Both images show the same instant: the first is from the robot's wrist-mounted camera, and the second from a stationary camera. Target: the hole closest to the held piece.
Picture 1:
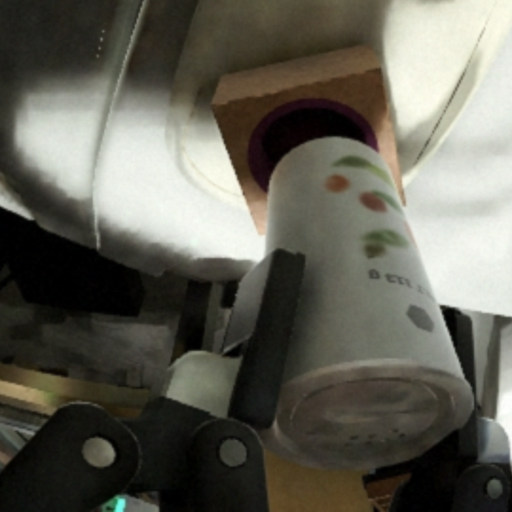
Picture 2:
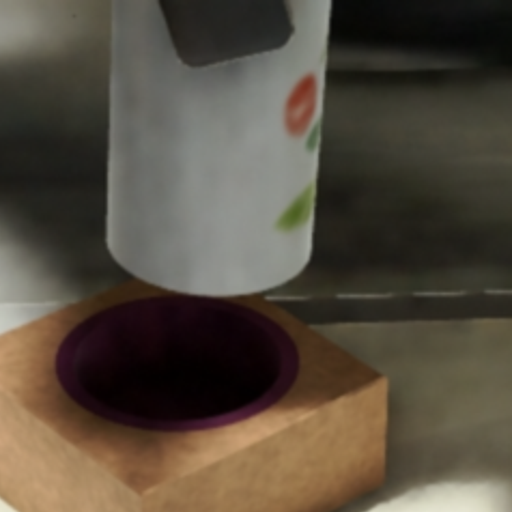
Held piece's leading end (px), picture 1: (331, 192)
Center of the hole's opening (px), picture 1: (313, 157)
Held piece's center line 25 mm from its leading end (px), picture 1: (337, 238)
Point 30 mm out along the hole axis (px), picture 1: (316, 204)
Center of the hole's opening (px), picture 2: (178, 361)
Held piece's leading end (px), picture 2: (209, 243)
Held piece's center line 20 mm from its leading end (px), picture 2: (213, 156)
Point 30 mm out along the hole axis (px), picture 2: (175, 239)
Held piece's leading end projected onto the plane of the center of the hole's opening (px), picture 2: (211, 367)
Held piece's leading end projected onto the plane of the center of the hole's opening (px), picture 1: (326, 145)
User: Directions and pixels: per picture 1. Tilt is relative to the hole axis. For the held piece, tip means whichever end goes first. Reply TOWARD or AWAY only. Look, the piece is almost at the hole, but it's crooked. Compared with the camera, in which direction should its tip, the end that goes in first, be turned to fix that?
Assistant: TOWARD
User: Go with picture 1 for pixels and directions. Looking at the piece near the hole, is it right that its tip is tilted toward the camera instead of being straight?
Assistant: No
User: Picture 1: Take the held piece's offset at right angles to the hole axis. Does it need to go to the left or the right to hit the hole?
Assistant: left
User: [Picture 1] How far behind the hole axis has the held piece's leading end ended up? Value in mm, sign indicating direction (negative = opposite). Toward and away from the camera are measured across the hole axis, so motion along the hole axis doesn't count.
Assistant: -5
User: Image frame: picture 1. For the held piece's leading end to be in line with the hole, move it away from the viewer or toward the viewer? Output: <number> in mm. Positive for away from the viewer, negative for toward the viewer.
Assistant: 5
